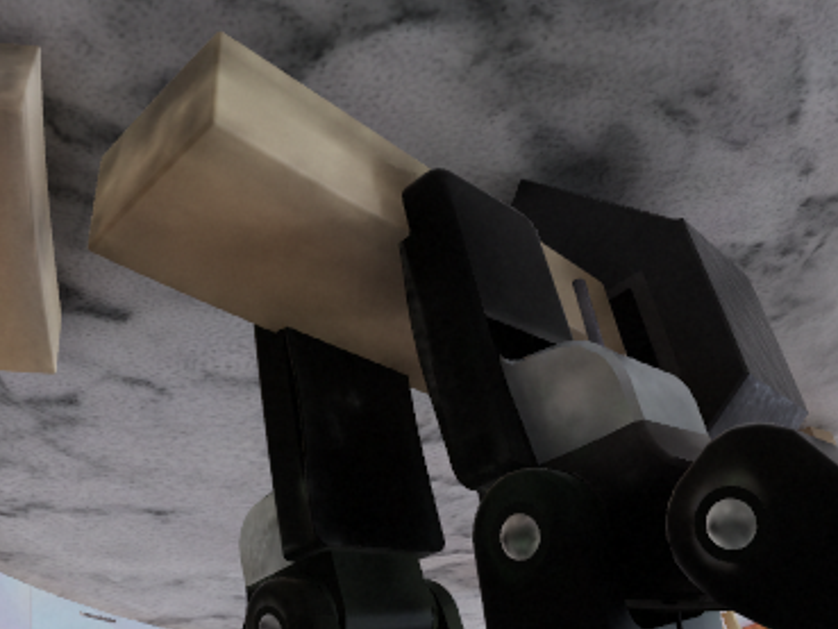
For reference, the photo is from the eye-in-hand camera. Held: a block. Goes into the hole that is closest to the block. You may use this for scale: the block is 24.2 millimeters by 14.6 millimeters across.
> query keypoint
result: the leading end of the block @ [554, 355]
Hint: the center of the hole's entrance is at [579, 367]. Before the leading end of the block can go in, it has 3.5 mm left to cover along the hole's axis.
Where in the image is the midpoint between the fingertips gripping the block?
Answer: [387, 255]

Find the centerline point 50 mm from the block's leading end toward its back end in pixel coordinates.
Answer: [320, 233]

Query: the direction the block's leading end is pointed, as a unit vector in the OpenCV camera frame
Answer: [0.62, 0.39, 0.68]

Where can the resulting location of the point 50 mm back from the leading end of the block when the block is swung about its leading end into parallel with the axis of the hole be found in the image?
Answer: [321, 239]

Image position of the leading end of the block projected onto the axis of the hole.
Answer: [567, 362]

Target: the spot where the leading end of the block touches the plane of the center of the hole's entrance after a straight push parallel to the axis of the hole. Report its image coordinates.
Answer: [566, 360]

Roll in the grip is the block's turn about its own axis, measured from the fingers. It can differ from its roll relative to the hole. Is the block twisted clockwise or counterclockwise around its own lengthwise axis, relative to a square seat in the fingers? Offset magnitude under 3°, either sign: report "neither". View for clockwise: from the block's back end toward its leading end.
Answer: neither

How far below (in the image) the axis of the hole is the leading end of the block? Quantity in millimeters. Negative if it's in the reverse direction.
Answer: -0.1

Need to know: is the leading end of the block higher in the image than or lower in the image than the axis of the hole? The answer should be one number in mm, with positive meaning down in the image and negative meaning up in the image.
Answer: -0.1

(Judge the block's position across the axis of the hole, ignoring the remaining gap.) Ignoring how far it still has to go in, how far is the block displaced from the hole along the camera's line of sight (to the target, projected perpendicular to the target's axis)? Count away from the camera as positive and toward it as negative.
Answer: +3.0 mm

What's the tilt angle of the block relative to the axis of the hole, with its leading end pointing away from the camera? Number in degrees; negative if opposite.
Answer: -1.0

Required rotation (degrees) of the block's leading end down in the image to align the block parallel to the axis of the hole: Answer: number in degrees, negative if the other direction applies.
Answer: -0.7
